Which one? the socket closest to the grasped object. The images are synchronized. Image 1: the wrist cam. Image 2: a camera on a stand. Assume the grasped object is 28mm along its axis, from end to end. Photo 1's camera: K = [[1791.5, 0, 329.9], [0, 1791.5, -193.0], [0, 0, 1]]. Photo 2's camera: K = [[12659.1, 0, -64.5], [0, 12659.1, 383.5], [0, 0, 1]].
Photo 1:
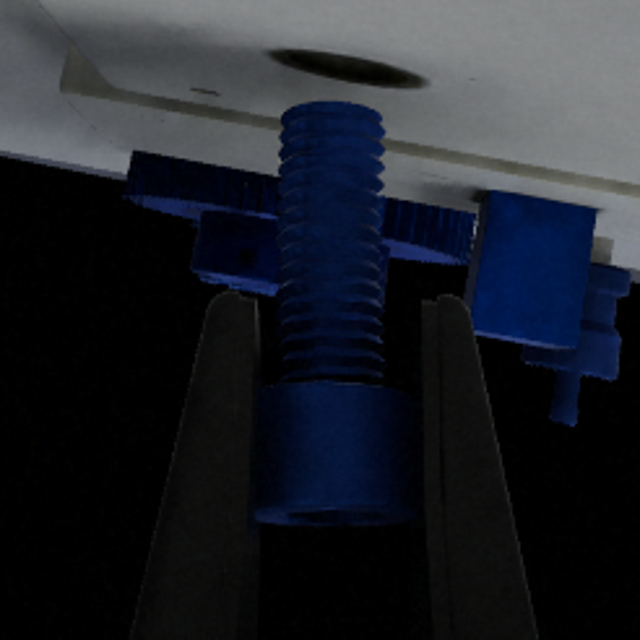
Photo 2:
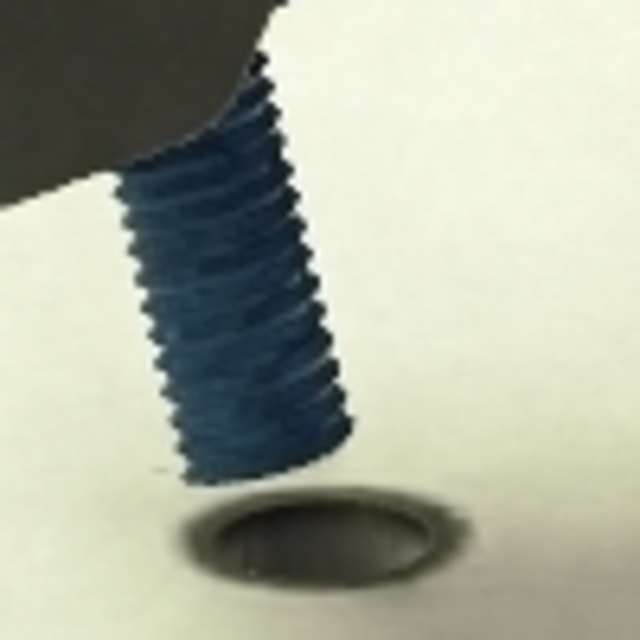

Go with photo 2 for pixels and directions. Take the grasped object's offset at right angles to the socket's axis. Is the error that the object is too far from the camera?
No

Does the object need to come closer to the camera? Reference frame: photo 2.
No.

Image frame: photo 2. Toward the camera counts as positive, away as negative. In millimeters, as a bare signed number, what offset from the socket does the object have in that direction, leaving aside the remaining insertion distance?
1

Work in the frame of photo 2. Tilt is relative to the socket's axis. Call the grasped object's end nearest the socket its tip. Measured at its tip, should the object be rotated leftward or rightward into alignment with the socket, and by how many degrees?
Leftward, 12°

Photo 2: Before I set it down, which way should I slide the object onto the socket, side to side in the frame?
Right

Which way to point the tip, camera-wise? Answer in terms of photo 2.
Away from the camera.

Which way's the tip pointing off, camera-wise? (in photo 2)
Toward the camera.

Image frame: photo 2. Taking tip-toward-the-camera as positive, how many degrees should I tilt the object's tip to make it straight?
-9 degrees
